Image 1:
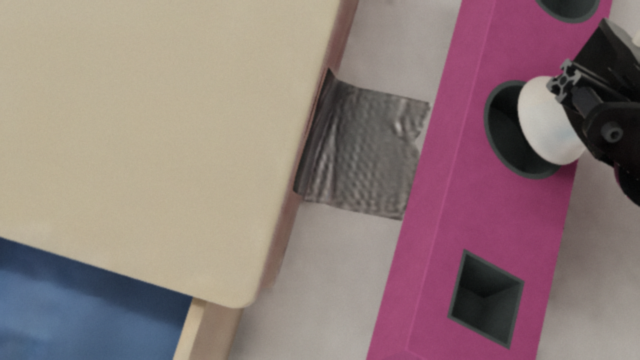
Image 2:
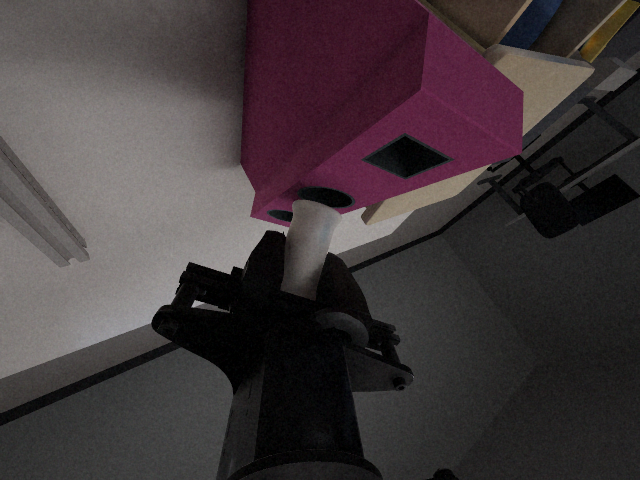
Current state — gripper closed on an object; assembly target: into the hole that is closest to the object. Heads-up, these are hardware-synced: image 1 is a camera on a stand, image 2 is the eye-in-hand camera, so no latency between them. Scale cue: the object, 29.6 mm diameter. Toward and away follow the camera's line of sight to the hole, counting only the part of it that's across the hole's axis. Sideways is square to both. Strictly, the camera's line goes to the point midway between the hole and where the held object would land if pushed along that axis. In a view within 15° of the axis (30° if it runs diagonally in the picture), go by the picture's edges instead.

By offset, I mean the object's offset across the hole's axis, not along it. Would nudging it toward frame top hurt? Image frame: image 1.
No
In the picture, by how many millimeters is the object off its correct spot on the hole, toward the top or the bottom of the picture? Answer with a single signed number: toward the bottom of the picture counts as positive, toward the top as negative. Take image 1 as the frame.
+1 mm
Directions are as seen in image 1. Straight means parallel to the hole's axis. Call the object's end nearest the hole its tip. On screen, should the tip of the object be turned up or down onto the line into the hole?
down
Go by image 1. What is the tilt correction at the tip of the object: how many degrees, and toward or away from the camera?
7° away from the camera
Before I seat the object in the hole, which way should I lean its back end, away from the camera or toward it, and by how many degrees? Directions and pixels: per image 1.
Toward the camera, by 7 degrees.
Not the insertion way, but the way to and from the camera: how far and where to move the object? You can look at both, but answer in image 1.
3 mm closer to the camera
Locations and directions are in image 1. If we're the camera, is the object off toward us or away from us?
away from us
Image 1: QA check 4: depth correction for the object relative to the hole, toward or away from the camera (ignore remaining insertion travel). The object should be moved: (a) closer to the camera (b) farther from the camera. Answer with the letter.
a
